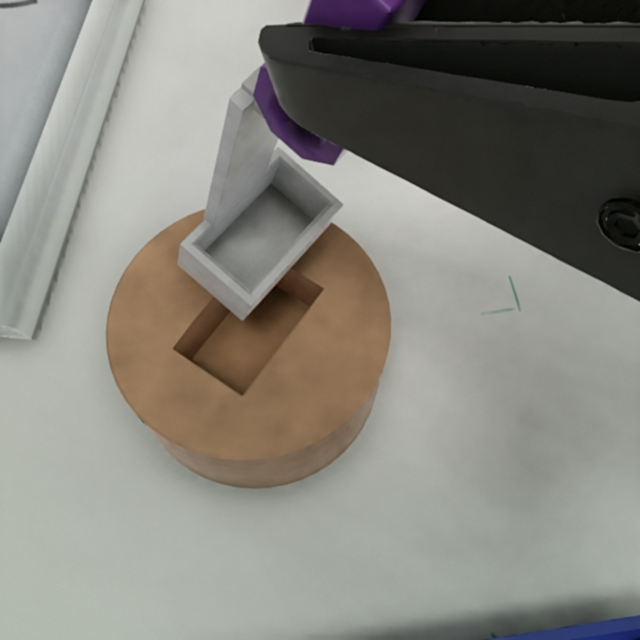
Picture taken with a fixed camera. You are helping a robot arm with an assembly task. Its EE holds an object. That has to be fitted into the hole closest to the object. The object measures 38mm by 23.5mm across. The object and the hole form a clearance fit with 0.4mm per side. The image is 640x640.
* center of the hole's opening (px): [249, 317]
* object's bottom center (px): [255, 244]
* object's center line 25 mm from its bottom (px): [271, 209]
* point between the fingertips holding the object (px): [316, 27]
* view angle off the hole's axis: 26°
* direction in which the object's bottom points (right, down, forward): [-0.25, 0.23, 0.94]
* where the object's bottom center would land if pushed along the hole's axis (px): [258, 262]
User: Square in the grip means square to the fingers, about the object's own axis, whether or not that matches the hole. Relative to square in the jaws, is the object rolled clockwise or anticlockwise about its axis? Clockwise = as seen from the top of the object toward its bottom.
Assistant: clockwise
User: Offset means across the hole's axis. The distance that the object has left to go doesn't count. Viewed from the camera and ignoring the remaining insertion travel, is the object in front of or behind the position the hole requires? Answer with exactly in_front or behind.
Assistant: behind
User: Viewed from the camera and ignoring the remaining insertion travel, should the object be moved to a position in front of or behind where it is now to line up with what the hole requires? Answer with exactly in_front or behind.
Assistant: in_front
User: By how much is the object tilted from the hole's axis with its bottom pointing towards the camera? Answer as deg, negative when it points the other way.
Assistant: -14
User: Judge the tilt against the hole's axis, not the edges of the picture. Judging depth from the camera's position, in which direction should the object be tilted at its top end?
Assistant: Away from the camera's position
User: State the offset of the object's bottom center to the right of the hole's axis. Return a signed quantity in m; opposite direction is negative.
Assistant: 0.0051
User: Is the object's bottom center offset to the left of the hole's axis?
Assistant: no
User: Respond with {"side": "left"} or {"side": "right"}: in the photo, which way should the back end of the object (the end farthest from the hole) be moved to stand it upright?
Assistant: {"side": "left"}
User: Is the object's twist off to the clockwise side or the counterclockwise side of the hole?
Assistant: clockwise
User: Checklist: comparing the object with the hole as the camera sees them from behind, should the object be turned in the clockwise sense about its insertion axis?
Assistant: No
